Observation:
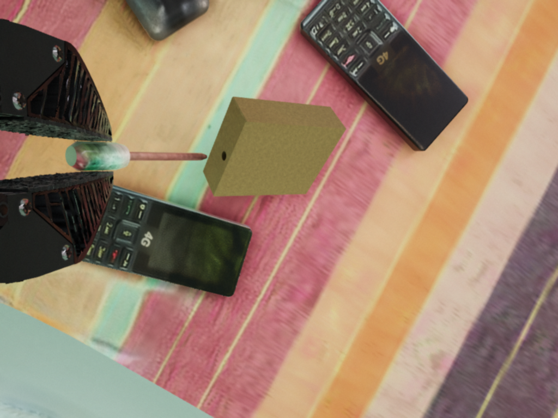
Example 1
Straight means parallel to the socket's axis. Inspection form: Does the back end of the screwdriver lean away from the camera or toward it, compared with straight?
The back end leans 22° toward the camera.
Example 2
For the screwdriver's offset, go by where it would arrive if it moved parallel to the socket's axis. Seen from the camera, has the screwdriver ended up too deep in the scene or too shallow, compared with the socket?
Too deep
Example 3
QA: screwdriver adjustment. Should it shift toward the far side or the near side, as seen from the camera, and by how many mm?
Near side, 7.9 mm
